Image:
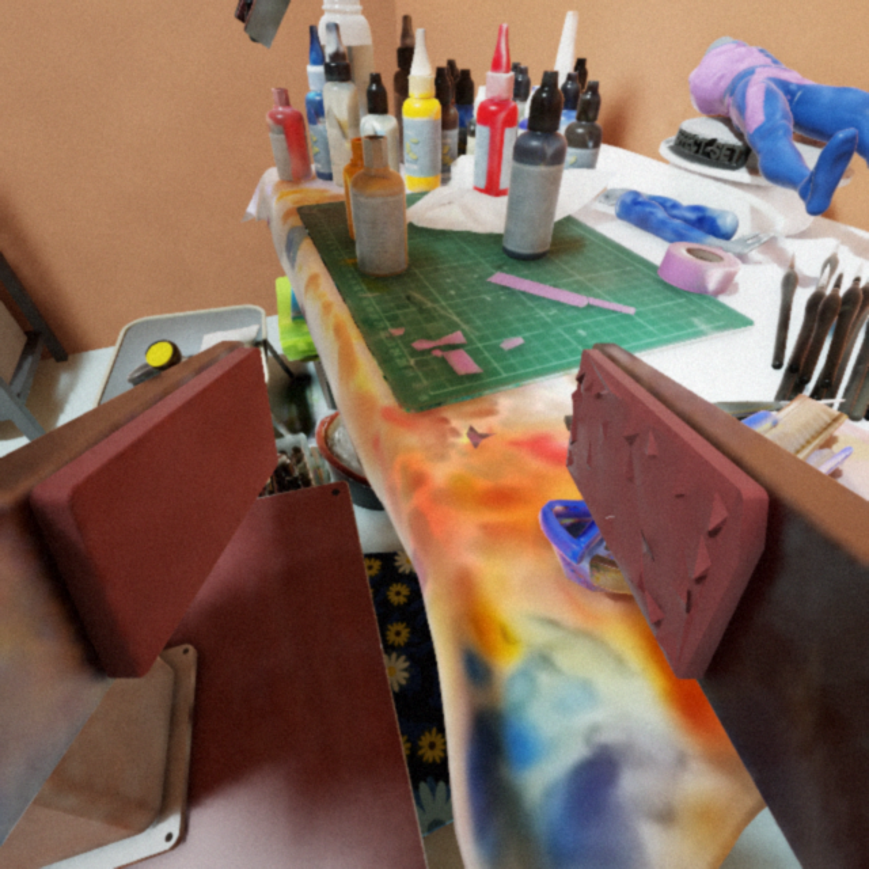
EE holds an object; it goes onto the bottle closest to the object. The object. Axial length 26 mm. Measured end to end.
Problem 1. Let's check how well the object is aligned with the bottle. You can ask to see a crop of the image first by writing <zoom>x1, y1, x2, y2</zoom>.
<zoom>220, 0, 360, 140</zoom>
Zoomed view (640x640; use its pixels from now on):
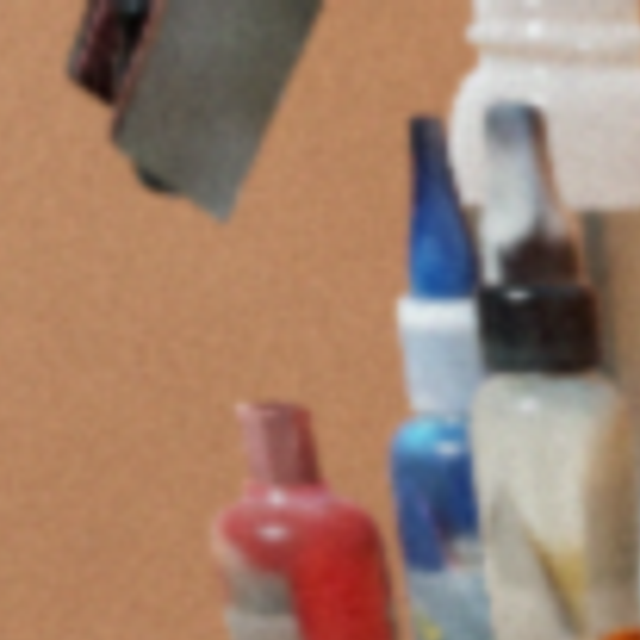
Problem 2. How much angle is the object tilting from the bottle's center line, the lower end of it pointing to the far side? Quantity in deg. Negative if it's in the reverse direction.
+19
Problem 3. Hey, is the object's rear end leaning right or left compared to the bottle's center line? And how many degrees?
left, 4°
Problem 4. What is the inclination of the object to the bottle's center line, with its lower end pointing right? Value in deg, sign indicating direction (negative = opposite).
+4
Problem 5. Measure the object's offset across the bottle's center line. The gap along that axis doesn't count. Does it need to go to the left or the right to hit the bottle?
right
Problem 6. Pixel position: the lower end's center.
(186, 172)
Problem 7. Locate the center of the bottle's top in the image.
(273, 408)
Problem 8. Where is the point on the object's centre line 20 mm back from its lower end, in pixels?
(152, 39)
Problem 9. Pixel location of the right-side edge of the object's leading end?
(237, 167)
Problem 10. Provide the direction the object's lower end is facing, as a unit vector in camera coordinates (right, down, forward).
[-0.02, 0.45, 0.89]
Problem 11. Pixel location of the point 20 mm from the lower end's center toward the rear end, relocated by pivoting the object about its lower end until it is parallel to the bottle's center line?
(159, 30)
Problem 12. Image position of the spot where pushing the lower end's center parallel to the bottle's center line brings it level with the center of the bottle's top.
(232, 406)
